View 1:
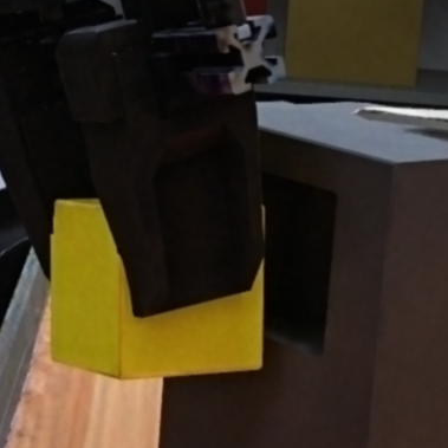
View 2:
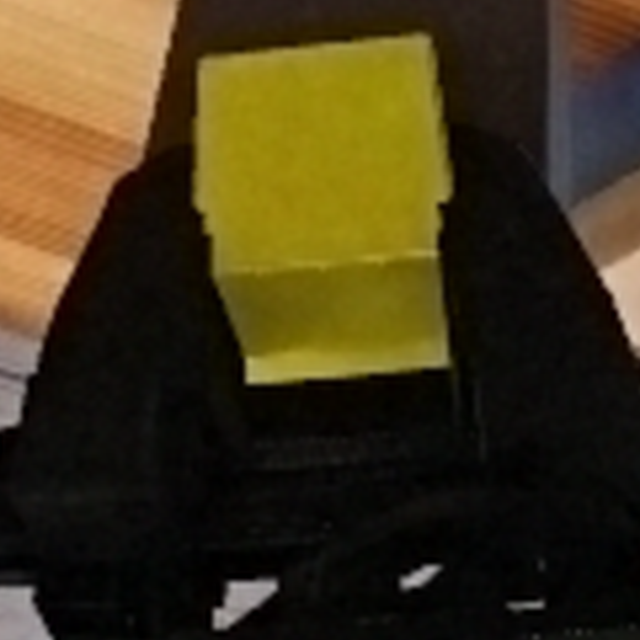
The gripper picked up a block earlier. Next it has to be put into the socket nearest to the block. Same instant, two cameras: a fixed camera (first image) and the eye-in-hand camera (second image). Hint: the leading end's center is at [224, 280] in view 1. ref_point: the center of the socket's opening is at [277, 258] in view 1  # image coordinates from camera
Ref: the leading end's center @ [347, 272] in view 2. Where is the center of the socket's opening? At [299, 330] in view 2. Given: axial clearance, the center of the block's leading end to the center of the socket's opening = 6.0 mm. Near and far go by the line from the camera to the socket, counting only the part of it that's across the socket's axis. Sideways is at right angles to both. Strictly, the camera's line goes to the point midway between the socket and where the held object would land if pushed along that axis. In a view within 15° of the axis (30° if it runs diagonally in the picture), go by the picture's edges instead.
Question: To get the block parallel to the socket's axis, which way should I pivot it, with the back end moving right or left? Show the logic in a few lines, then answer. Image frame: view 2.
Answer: Leading end at [347, 272]
20 mm back along its center line: [329, 190]
If it were straight, that would be at [305, 189]
The difference has a component of 20.2 px right
At about 8.67 px/mm, that's 20.2 / 8.67 = 2.3 mm
Its back end leans asin(2.3 / 20) = 7° that way, so its leading end points left
Answer: left

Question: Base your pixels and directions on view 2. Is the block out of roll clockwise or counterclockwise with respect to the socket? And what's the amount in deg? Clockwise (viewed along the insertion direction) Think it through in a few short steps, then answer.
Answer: Across its leading end, its midline runs from [238, 281] to [458, 260]
Matched to the socket, that would run from [239, 267] to [458, 274]
So it's rolled about 8° counterclockwise
Answer: counterclockwise, 8 degrees

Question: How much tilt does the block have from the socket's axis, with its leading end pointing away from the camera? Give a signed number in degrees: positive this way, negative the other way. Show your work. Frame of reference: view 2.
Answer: Leading end at [347, 272]
20 mm back along its center line: [329, 190]
If it were straight, that would be at [305, 189]
The difference has a component of 12.3 px toward the camera
At about 6.92 px/mm, that's 12.3 / 6.92 = 1.8 mm
Its back end leans asin(1.8 / 20) = 5° that way, so its leading end points away from the camera
Answer: 5

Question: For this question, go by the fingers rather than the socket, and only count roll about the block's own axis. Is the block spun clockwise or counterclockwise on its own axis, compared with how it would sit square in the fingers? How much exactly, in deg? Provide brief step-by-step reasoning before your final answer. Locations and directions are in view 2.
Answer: Across its leading end, its midline runs from [238, 281] to [458, 260]
Square in the fingers, that would run from [238, 282] to [458, 259]
So it's rolled about 1° clockwise
Answer: clockwise, 1 degree
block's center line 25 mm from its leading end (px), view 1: [104, 286]
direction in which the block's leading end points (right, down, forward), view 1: [0.85, -0.02, 0.52]
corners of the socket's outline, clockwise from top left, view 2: [213, 235], [415, 226], [397, 435], [177, 433]
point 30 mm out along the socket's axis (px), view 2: [226, 210]
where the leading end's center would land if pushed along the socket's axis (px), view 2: [359, 294]
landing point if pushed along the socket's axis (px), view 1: [249, 277]
